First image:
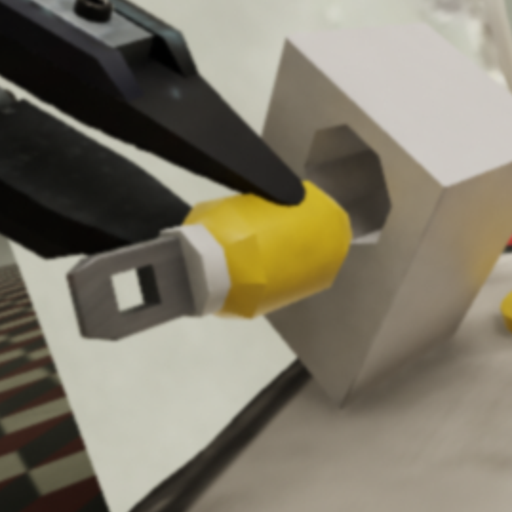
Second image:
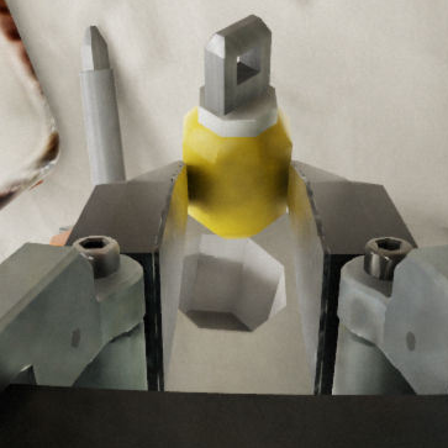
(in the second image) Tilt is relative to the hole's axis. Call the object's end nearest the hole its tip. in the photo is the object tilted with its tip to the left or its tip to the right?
right
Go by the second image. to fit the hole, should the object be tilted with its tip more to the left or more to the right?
left
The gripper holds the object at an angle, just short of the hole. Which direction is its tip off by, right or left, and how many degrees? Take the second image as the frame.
Right, 7 degrees
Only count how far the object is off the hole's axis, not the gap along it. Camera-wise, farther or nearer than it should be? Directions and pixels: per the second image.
Farther
